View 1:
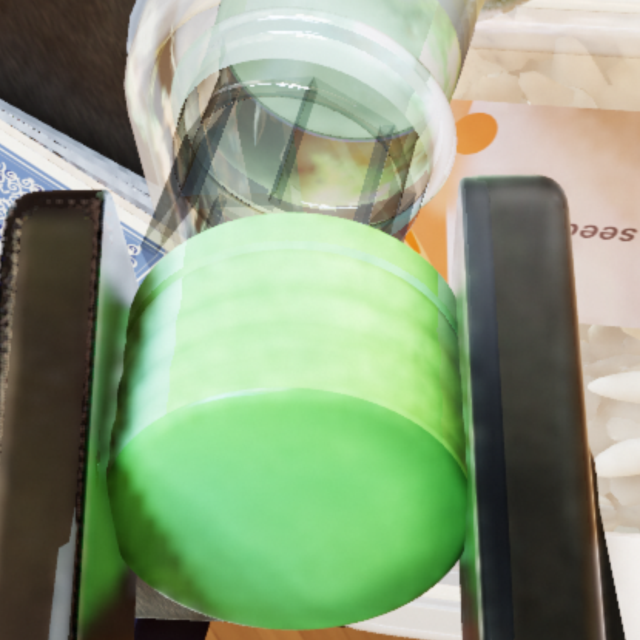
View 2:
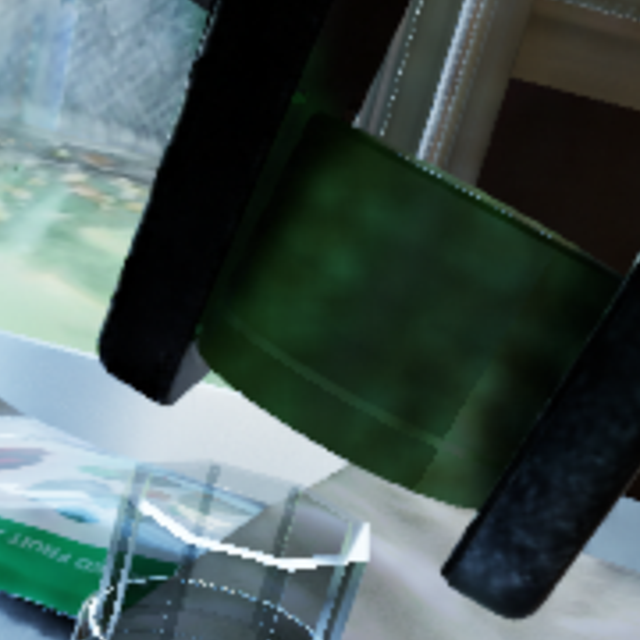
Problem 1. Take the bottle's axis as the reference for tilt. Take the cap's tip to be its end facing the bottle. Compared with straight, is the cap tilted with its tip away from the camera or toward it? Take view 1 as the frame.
It's tilted with its tip away from the camera.
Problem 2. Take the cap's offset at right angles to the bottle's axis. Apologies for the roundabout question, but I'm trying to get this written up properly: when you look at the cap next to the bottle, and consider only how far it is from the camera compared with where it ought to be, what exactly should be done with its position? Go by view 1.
Move it farther from the camera
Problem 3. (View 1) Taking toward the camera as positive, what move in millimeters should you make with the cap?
-3.9 mm
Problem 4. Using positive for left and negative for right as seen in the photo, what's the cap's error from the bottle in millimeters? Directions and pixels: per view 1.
-4.0 mm
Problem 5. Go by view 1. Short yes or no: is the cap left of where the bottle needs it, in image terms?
No
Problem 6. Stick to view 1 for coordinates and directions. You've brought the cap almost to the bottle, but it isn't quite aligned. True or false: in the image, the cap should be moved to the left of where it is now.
True
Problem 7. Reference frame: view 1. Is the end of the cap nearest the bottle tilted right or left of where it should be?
left
